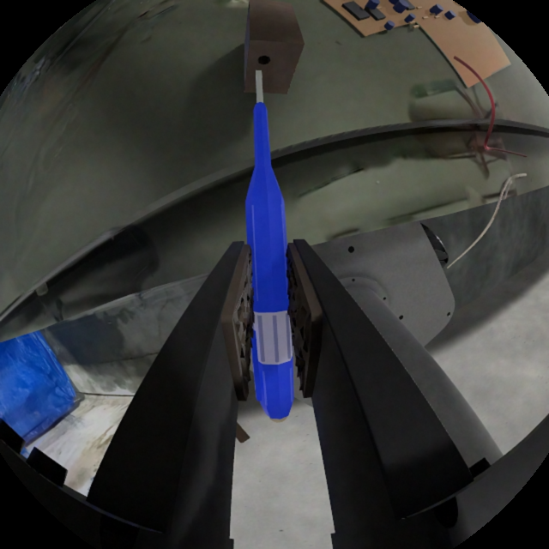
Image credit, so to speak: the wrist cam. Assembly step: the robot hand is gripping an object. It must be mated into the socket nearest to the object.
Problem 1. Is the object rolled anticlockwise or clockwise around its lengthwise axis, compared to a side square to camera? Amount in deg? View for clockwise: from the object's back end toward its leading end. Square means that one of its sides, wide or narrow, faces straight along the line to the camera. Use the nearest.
Can't tell exactly from this view: somewhere between 13° clockwise and 16° anticlockwise. A closer look or another angle would help.

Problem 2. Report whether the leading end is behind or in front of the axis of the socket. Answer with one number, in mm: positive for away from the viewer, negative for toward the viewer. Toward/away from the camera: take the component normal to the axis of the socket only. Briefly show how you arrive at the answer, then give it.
Leading end at [258, 70], socket at [263, 60]
Gap along the axis ≈ 6.8 mm
Pushed straight in, it lands at [258, 63]
Its miss has a component of 2.6 px away from the viewer
Scale that way ≈ 1.33 px/mm
Offset = 2.6 / 1.33 = 2.0 mm
Final answer: 2.0

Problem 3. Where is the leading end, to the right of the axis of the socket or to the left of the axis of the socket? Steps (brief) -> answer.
Leading end at [258, 70], socket at [263, 60]
Gap along the axis ≈ 6.8 mm
Pushed straight in, it lands at [258, 63]
Its miss has a component of 6.0 px to the left
Scale that way ≈ 1.95 px/mm
Offset = 6.0 / 1.95 = 3.1 mm
Final answer: left

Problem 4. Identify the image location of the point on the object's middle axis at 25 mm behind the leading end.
[259, 102]

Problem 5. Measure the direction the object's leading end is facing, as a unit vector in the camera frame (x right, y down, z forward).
[-0.06, -1.00, -0.01]

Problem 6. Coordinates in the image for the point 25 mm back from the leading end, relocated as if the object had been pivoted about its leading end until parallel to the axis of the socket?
[260, 102]
